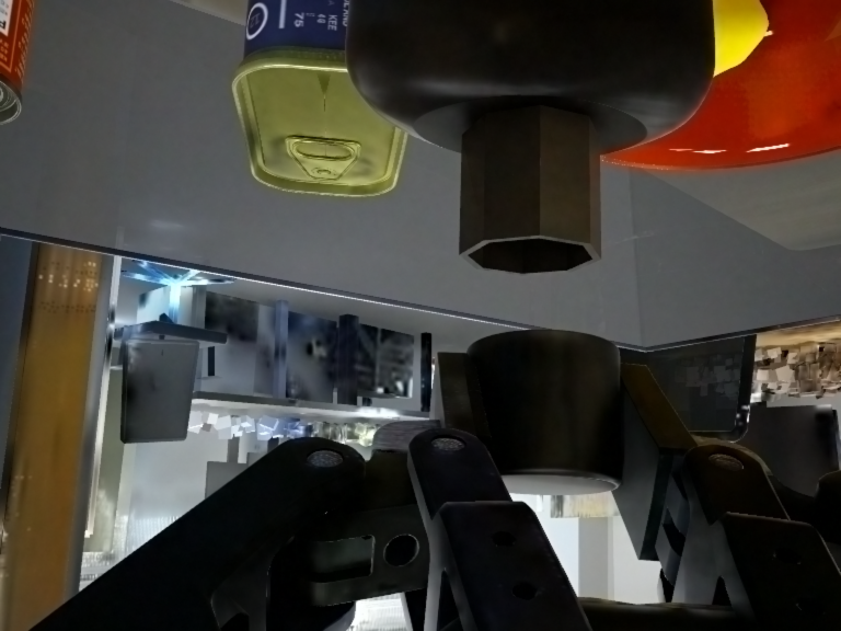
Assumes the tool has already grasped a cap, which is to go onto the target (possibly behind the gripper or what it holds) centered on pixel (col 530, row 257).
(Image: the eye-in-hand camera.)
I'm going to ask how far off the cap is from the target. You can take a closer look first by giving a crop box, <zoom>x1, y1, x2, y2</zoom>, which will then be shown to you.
<zoom>411, 201, 841, 631</zoom>
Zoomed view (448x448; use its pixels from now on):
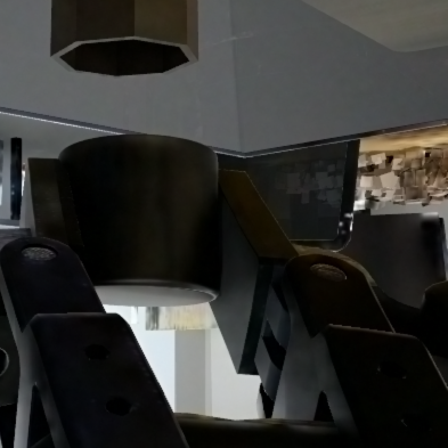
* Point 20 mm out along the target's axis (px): [123, 175]
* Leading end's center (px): [136, 157]
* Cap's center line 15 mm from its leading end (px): [136, 234]
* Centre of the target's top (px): [124, 59]
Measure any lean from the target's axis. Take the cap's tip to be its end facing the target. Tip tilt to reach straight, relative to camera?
6.9° toward the camera.
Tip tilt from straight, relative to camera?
6.9° away from the camera.
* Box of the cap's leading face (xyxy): [58, 132, 217, 178]
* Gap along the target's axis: 13.4 mm
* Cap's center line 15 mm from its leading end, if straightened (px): [136, 236]
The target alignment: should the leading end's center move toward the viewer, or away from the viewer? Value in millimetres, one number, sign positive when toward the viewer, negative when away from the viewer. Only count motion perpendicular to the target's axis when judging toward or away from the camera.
+21.4
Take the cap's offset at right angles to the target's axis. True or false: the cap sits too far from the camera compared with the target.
True
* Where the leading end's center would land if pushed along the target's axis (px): [136, 89]
